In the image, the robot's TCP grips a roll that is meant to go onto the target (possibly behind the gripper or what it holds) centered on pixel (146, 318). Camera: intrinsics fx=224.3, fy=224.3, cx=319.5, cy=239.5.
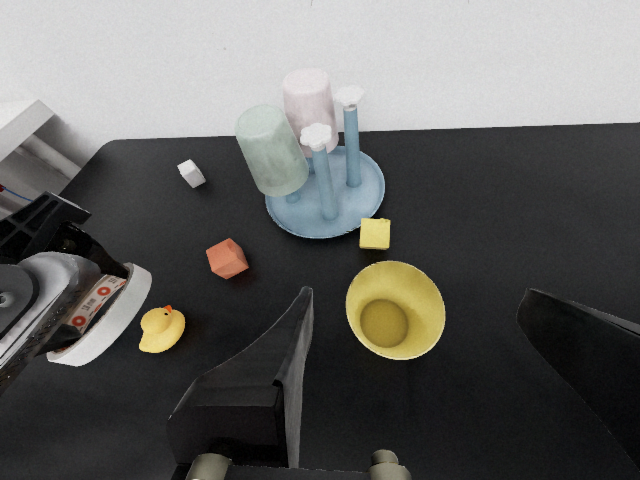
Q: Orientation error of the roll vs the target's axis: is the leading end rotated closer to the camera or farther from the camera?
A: closer
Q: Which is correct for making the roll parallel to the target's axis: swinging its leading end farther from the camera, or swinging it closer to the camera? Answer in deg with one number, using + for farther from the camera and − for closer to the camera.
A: 20.2
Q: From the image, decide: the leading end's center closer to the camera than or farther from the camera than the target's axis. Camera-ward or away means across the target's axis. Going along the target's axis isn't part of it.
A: closer
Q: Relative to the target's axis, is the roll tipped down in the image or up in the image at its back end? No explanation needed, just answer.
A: up
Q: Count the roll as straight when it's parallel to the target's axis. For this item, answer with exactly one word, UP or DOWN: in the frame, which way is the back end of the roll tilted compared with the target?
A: UP
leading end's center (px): [114, 312]
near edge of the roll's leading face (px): [137, 315]
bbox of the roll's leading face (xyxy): [71, 271, 152, 366]
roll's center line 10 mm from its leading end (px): [102, 308]
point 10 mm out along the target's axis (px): [139, 316]
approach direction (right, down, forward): [0.15, 0.48, 0.86]
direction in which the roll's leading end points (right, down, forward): [0.45, 0.59, 0.67]
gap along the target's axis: 39 mm
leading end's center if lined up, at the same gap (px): [113, 310]
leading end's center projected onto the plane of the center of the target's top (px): [147, 320]
